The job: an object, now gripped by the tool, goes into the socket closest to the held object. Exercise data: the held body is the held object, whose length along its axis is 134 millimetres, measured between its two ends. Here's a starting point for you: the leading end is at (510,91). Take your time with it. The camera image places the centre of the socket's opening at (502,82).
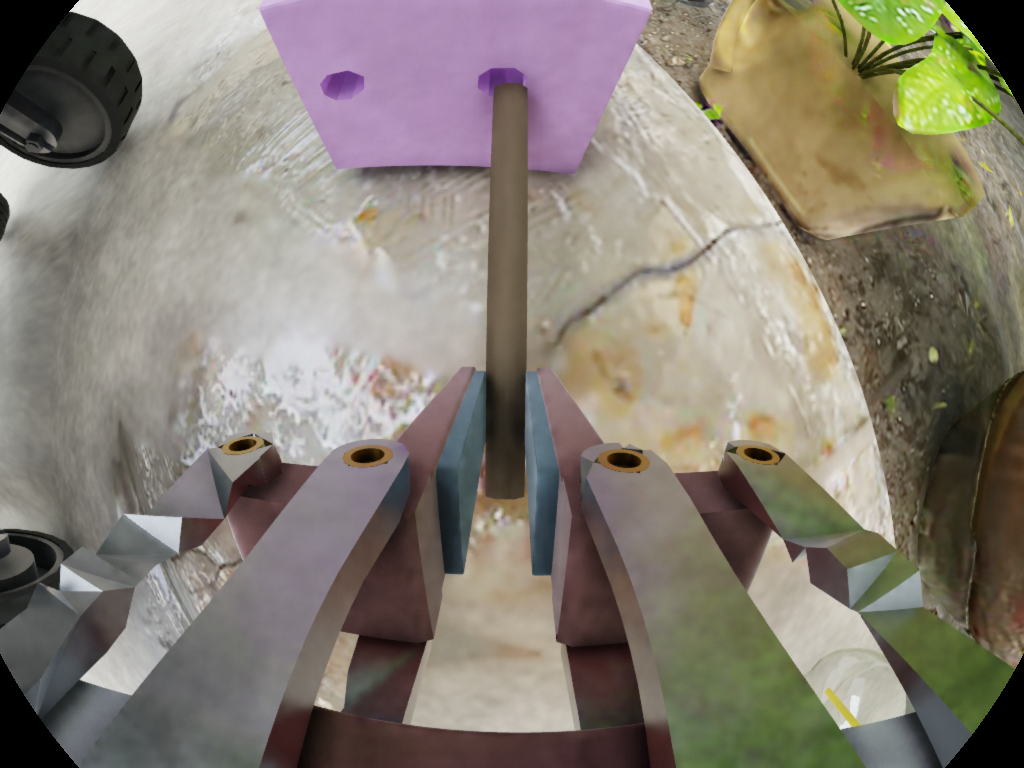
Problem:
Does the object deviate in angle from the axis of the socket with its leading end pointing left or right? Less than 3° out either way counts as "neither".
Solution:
neither
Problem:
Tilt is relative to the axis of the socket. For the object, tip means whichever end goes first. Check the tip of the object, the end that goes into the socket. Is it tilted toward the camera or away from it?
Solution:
Toward the camera
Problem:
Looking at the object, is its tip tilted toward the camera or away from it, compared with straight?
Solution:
toward
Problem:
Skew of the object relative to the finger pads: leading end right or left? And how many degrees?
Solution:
0°
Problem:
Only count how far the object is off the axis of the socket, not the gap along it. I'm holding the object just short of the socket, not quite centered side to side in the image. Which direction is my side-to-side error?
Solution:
Rightward.
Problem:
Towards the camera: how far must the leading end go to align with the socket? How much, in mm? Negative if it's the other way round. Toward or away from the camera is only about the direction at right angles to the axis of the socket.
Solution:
1.9
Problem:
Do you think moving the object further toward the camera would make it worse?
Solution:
No
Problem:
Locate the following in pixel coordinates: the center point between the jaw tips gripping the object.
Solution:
(505,406)
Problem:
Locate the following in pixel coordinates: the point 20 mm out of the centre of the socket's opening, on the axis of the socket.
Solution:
(500,121)
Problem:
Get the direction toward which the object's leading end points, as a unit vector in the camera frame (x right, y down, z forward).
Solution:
[0.01, -1.00, 0.01]
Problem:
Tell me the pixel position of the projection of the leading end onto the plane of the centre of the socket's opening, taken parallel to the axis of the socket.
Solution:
(510,86)
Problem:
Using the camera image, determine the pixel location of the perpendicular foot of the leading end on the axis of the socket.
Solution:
(502,87)
